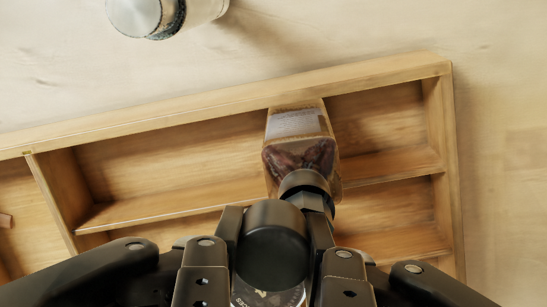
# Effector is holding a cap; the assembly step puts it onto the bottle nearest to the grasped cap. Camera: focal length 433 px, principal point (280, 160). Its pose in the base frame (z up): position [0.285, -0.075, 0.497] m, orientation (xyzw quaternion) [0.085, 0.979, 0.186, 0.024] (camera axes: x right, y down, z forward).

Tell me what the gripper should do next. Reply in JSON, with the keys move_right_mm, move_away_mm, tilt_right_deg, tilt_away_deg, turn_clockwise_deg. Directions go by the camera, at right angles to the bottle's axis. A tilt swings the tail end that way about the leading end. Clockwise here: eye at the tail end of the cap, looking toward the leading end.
{"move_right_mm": 12.9, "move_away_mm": 5.8, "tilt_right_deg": -1, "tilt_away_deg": 0, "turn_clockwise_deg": 0}
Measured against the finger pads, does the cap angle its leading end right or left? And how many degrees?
0 degrees
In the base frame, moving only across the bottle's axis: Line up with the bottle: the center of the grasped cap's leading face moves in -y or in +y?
+y
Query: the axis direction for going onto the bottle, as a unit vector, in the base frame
[0.00, 0.00, -1.00]
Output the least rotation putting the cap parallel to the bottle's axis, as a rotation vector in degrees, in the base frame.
[1, 1, 0]
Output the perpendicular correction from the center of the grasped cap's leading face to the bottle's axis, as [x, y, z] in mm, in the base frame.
[-11.9, 7.7, 0.0]
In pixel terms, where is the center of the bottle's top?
(306, 231)
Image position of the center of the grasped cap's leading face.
(273, 229)
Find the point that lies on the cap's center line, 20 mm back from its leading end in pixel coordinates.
(272, 260)
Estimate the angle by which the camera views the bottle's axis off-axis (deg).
31 degrees
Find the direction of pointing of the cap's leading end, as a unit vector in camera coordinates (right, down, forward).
[0.00, -0.38, 0.93]
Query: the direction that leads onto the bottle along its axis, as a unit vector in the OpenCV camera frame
[0.01, -0.37, 0.93]
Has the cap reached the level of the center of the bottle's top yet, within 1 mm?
no
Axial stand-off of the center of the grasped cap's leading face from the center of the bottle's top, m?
0.007 m
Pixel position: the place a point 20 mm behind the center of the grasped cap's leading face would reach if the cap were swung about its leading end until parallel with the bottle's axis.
(271, 259)
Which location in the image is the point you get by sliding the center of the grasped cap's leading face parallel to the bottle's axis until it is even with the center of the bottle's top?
(274, 219)
